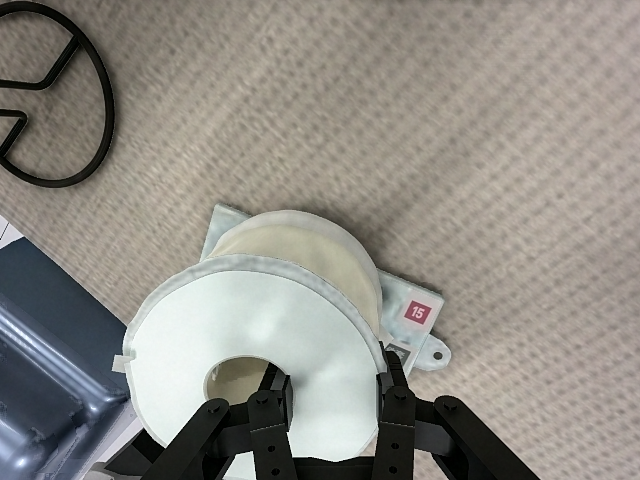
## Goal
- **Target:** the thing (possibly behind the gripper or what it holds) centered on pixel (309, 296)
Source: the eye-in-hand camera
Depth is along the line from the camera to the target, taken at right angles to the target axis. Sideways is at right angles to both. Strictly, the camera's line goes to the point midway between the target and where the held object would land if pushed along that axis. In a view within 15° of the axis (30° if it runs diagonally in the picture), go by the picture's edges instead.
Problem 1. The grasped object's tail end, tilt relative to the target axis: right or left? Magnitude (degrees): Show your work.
Leading end at (286,298)
50 mm back along its center line: (268,335)
If it were straight, that would be at (262,332)
The difference has a component of 6.2 px right
At about 1.7 px/mm, that's 6.2 / 1.7 = 3.6 mm
Its tail end leans asin(3.6 / 50) = 4° that way, so its leading end points left
=> 4° right

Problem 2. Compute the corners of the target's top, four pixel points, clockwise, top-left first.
(213,203), (449,298), (402,387), (189,295)

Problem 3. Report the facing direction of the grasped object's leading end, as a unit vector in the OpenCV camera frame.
[0.13, -0.29, 0.95]

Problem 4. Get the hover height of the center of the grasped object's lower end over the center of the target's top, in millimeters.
7.5

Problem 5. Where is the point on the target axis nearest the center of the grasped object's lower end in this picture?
(307,301)

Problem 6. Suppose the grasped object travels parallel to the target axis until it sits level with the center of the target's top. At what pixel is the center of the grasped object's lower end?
(289,293)
